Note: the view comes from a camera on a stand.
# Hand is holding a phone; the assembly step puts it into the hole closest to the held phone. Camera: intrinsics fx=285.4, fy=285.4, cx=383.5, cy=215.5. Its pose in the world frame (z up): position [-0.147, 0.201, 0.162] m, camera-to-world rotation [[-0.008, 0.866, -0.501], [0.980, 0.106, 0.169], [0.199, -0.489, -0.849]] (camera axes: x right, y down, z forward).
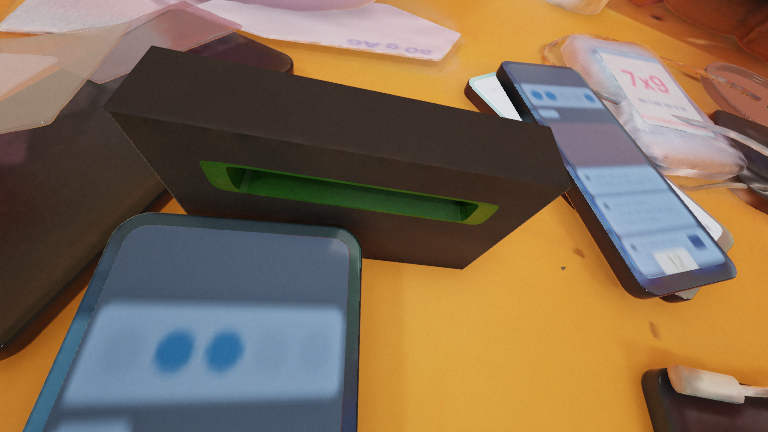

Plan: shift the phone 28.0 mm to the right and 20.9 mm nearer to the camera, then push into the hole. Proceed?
No. Swing the phone's back end 4° to the left and 3° nearer to the camera, pivoting on its leading end. Then make that move, and push it straight in.
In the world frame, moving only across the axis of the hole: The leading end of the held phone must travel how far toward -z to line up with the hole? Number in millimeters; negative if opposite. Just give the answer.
-16.8
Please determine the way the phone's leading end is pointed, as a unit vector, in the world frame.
[-1.00, -0.03, 0.06]
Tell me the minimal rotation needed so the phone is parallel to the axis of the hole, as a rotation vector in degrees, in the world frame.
[0, -3, -3]
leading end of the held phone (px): (254,223)
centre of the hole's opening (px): (358,197)
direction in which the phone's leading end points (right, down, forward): [-0.01, -0.90, 0.44]
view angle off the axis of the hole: 56°
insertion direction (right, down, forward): [0.04, -0.86, 0.51]
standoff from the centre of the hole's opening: 4.4 mm
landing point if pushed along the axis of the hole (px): (257,211)
